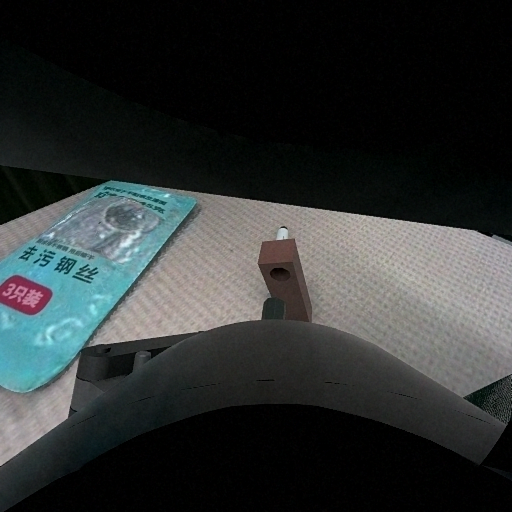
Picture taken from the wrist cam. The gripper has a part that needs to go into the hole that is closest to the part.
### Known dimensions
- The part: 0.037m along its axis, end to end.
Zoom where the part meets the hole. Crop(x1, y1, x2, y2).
crop(230, 230, 330, 330)
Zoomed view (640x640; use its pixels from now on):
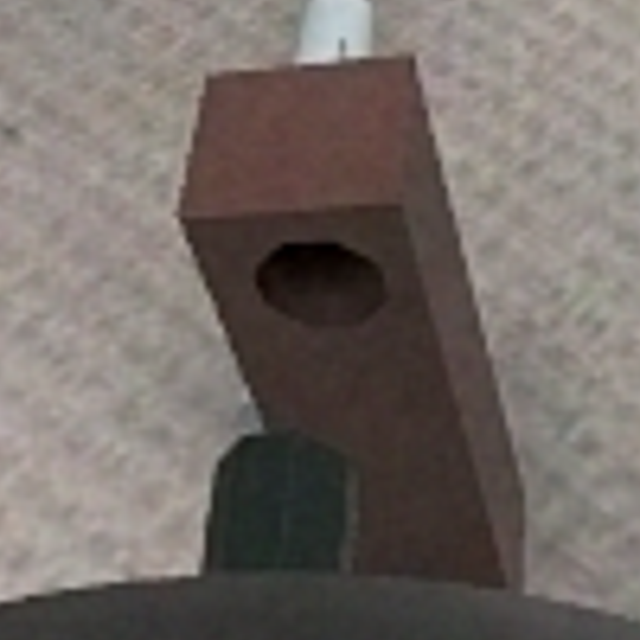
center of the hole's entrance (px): [320, 285]
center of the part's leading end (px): [286, 476]
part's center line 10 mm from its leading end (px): [278, 548]
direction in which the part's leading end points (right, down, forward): [0.14, -0.63, 0.76]
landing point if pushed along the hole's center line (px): [315, 264]
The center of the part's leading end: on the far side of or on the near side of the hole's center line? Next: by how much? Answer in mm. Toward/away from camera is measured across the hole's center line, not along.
3.7 mm to the near side
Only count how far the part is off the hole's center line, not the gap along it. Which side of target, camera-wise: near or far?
Near.
